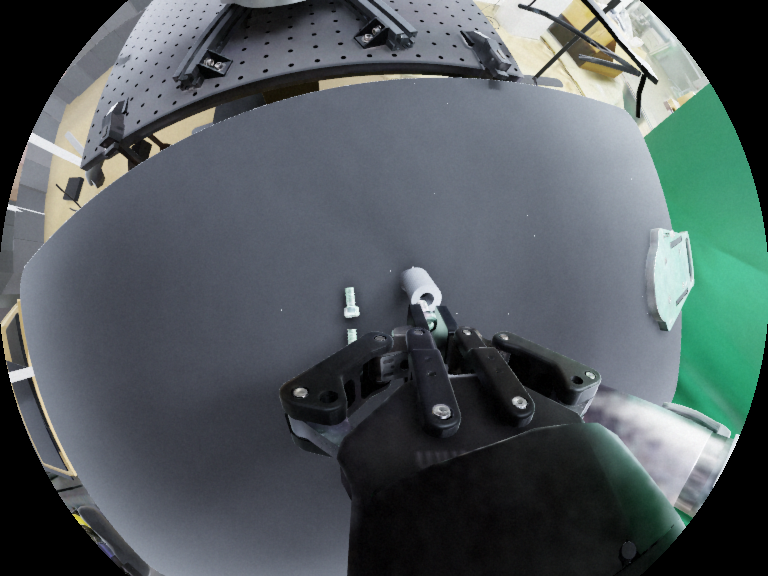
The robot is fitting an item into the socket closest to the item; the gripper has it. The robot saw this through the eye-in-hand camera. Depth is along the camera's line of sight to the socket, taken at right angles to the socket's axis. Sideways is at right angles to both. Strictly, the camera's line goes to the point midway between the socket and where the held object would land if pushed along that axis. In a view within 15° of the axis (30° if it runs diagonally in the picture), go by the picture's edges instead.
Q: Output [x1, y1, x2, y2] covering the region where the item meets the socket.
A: [380, 270, 480, 370]
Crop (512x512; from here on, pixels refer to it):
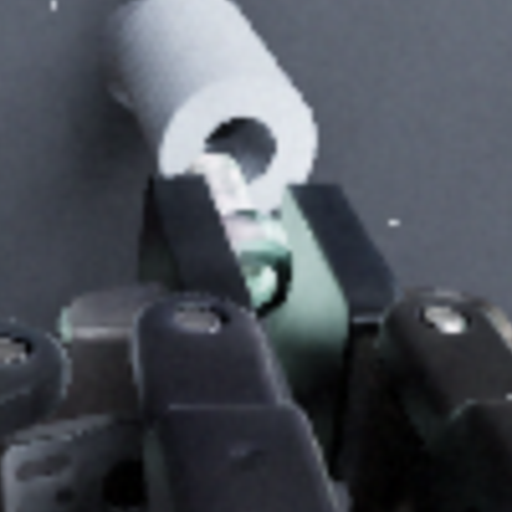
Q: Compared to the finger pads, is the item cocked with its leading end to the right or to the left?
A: Left
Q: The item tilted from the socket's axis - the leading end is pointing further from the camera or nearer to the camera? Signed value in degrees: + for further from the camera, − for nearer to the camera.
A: -4
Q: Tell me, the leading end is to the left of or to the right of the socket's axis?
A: Left
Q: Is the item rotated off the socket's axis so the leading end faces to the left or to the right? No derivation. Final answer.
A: Right
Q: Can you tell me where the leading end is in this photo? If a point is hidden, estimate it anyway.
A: (211,176)
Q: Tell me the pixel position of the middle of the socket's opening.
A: (239,151)
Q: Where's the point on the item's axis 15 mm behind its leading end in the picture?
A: (235,242)
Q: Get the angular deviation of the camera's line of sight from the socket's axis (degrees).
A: 30
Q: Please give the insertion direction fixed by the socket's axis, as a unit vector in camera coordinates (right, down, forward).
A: [-0.10, -0.40, 0.91]
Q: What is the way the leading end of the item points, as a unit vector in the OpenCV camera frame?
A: [-0.08, -0.49, 0.87]
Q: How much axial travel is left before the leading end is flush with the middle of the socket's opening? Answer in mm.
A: 3.3 mm
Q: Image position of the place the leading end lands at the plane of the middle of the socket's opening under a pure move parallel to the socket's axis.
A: (206,166)
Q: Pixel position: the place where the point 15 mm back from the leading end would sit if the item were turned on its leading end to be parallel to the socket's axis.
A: (238,231)
